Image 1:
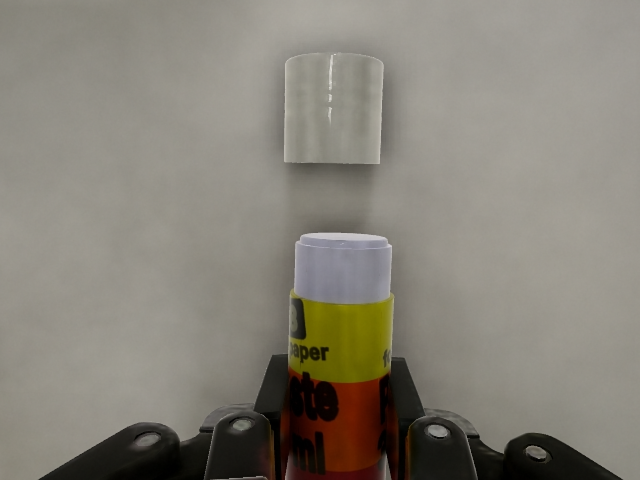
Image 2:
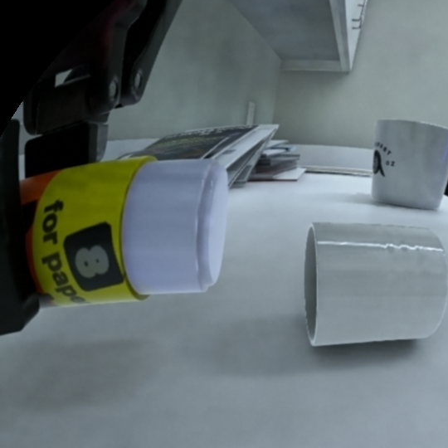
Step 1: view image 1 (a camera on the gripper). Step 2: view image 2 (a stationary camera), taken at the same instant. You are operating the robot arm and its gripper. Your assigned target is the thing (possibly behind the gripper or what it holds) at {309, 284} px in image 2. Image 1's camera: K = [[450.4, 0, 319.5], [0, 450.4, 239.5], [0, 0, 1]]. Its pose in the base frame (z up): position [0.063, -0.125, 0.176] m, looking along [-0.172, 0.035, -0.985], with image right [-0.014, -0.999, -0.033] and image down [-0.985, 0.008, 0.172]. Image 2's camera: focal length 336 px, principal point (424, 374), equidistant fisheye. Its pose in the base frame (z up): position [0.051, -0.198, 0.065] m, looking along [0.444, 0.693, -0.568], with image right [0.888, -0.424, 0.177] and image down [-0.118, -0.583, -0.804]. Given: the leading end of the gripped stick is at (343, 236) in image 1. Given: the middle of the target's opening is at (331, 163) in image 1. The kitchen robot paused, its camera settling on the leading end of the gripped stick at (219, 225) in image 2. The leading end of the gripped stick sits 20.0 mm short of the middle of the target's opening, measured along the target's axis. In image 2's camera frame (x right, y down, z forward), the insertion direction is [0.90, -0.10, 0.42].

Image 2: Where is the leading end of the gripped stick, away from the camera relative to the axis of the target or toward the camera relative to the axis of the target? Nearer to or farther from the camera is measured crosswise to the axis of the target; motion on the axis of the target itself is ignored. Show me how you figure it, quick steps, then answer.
Image 2: leading end at (219, 225), target at (309, 284)
Image 1: leading end at (343, 236), target at (331, 163)
Let g be the gap along the axis, d the offset away from image 2's camera, and s the offset downward in image 2
s ≈ -13.9 mm
In image 2 it looks 18.8 mm out along the axis: 0.99 g + 0.11 d + 0.01 s = 18.8
In image 1 it looks 3.8 mm across the axis (right is positive): -0.96 d + 0.29 s = 3.8
Solving: g = 20.0 mm, d = -8.2 mm
Answer: Toward

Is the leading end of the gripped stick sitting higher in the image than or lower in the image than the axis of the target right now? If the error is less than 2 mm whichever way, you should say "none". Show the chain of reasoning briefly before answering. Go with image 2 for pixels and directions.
Leading end at (219, 225), target at (309, 284)
Gap along the axis ≈ 20.0 mm
Pushed straight in, it lands at (315, 221)
Its miss has a component of 62.7 px up in the image
Scale that way ≈ 4.5 px/mm
Offset = 62.7 / 4.5 = 13.9 mm
Answer: Higher

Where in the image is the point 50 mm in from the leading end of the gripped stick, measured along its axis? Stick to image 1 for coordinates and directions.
(337, 408)

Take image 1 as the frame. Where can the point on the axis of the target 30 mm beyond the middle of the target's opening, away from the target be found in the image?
(329, 259)

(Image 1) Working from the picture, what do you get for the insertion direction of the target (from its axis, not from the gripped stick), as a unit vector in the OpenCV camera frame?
[0.02, -0.98, -0.17]

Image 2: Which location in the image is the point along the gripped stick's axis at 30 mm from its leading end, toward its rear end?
(91, 233)

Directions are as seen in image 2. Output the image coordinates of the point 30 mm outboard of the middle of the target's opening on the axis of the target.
(184, 294)

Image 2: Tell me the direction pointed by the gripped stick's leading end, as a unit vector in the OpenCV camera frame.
[0.89, -0.03, 0.46]

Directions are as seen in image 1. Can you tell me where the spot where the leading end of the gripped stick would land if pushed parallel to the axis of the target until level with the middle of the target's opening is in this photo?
(346, 163)
